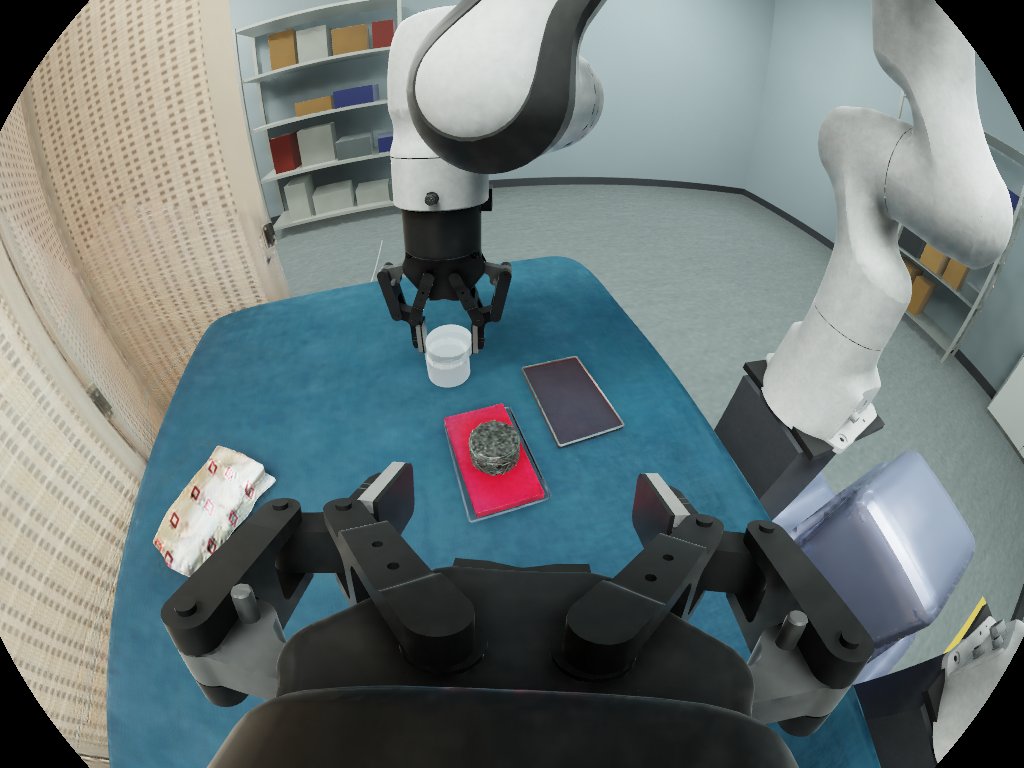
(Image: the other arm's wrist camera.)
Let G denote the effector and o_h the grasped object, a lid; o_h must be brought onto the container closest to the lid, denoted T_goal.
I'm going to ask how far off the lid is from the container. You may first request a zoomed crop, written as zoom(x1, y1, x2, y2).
zoom(400, 290, 500, 390)
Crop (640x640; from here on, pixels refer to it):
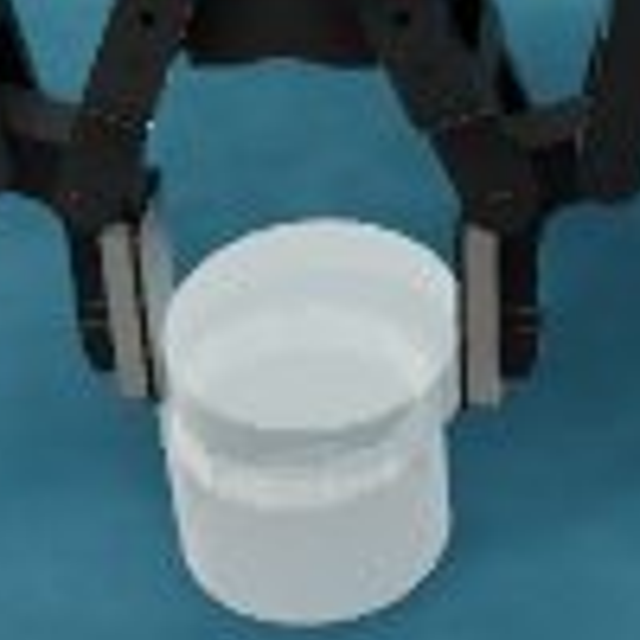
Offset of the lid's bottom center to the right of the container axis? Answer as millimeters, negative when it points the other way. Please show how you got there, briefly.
Bottom at (319, 369), container at (298, 389)
Gap along the axis ≈ 4.8 mm
Pushed straight on, it lands at (321, 389)
Its miss has a component of 23.2 px to the right
Scale that way ≈ 5.51 px/mm
Offset = 23.2 / 5.51 = 4.2 mm
Answer: 4.2
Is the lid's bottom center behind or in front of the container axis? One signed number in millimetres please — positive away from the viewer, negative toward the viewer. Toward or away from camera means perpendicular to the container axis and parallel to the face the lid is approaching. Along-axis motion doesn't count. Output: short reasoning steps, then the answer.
Bottom at (319, 369), container at (298, 389)
Gap along the axis ≈ 4.8 mm
Pushed straight on, it lands at (321, 389)
Its miss has a component of 3.7 px toward the viewer
Scale that way ≈ 3.48 px/mm
Offset = 3.7 / 3.48 = 1.1 mm
Answer: -1.1
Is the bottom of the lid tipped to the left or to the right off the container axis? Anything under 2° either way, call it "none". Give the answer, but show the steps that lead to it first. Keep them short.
Bottom at (319, 369)
10 mm back along its center line: (314, 329)
If it were straight, that would be at (314, 325)
The difference has a component of 0.0 px to the left
At about 5.64 px/mm, that's 0.0 / 5.64 = 0.0 mm
Its rear end leans asin(0.0 / 10) = 0° that way
Answer: none
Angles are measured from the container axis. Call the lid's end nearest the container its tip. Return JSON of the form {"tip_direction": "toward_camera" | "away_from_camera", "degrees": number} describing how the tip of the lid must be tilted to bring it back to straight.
{"tip_direction": "toward_camera", "degrees": 6}
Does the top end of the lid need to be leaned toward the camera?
No
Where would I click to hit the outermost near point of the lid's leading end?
(333, 478)
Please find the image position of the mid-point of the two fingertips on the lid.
(314, 364)
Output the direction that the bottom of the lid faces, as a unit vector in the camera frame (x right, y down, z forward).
[-0.03, 0.64, 0.77]
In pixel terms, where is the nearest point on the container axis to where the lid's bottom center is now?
(295, 368)
